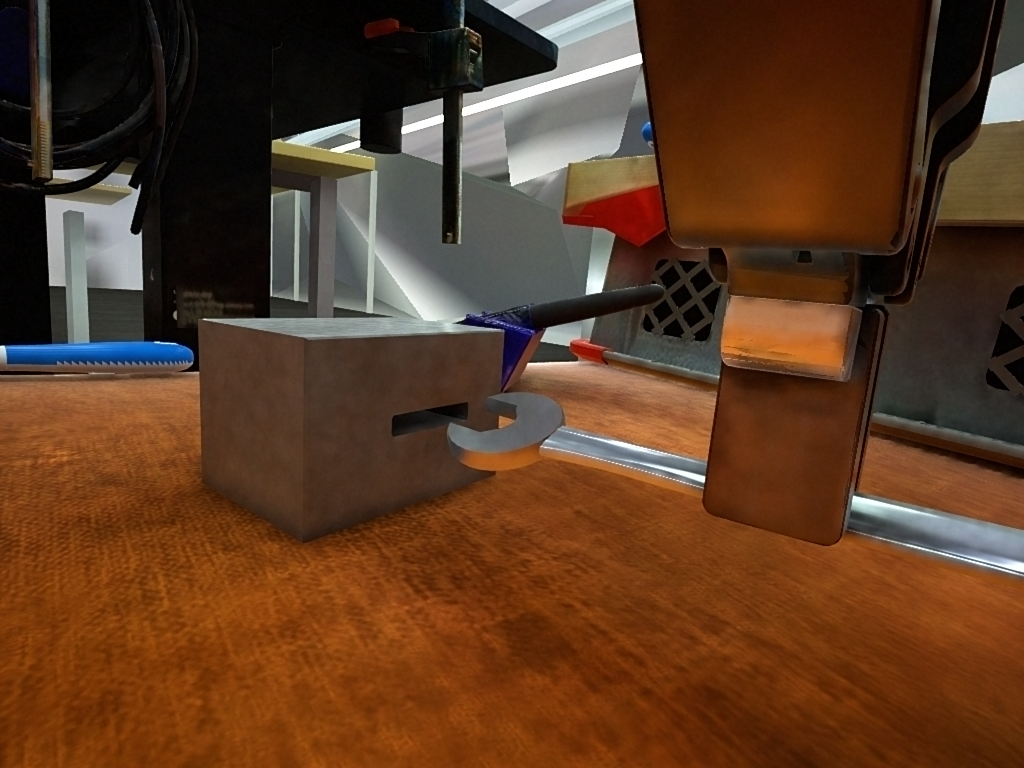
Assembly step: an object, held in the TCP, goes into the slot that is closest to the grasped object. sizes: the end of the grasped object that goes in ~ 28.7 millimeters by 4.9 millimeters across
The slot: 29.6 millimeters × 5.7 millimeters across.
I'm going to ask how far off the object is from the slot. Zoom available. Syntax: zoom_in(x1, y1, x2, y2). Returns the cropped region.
zoom_in(230, 150, 780, 700)
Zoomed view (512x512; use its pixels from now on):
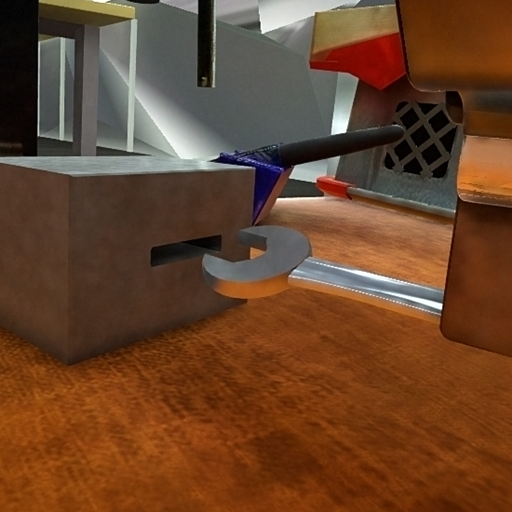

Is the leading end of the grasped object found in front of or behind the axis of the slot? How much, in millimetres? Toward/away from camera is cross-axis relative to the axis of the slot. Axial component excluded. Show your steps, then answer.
Leading end at (219, 249), slot at (188, 249)
Gap along the axis ≈ 13.9 mm
Pushed straight in, it lands at (182, 240)
Its miss has a component of 7.8 px toward the viewer
Scale that way ≈ 2.34 px/mm
Offset = 7.8 / 2.34 = 3.3 mm
Answer: in front, 3.3 mm

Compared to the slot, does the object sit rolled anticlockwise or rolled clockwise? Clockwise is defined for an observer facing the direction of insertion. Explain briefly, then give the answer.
Across its leading end, its midline runs from (217, 241) to (221, 256)
Matched to the slot, that would run from (219, 240) to (218, 257)
So it's rolled about 21° anticlockwise
Answer: anticlockwise

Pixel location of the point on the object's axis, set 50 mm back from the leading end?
(388, 292)

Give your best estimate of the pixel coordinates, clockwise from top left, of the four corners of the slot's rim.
(150, 247), (222, 234), (221, 251), (150, 267)

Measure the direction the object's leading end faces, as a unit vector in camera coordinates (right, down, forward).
[-0.79, -0.16, 0.59]

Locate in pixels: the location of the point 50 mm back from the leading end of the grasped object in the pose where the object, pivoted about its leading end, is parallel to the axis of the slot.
(390, 290)
